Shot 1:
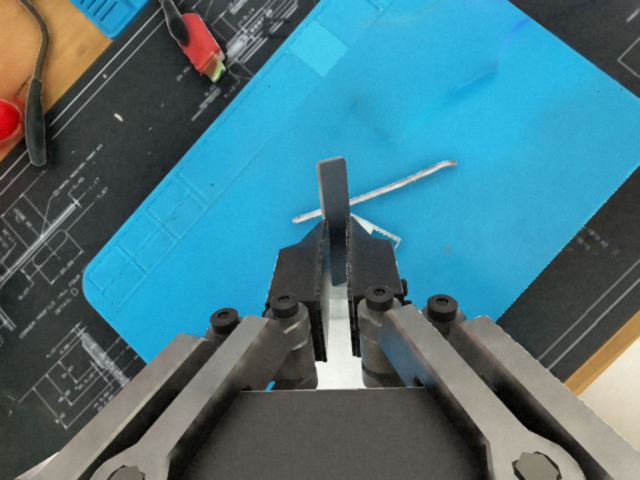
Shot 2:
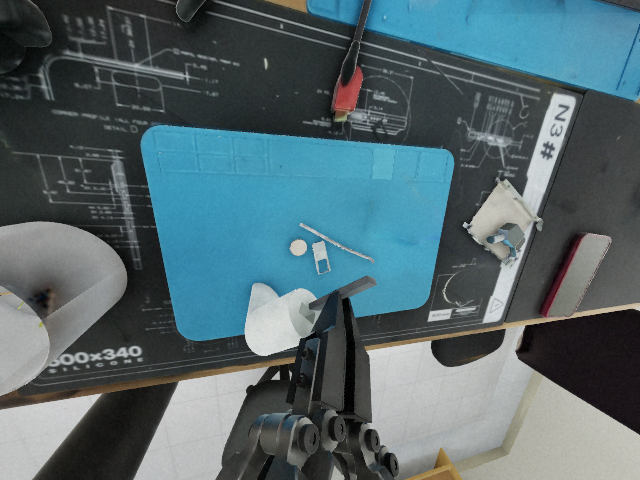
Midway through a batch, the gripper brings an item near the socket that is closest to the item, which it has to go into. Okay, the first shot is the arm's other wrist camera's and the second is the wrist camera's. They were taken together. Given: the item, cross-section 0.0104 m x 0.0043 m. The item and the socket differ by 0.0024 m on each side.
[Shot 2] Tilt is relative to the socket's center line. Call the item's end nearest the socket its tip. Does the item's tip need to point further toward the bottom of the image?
No

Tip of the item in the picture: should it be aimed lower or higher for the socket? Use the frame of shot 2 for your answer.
higher

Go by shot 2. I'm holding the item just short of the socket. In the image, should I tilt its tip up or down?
Up

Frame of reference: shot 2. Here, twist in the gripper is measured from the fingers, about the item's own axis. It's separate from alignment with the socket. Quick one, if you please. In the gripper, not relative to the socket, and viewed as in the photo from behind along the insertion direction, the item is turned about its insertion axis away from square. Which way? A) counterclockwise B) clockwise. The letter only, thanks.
A

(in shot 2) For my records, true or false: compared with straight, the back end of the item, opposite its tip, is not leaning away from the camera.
True

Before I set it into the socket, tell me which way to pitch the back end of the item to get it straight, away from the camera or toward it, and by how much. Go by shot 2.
Away from the camera by 3°

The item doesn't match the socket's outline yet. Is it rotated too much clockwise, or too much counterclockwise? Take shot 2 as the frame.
It's rotated too much counterclockwise.

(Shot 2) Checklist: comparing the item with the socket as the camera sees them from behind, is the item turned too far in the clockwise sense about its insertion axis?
No

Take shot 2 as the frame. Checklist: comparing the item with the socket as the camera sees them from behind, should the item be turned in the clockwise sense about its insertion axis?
Yes

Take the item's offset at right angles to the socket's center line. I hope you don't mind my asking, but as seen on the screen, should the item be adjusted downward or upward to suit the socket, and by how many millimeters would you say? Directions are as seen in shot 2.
Downward, 1.9 mm

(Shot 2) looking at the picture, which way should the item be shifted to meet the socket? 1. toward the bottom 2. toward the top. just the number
1

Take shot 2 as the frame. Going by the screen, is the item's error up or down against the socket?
The error is up on the screen.

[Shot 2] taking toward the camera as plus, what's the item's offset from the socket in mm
-5.2 mm
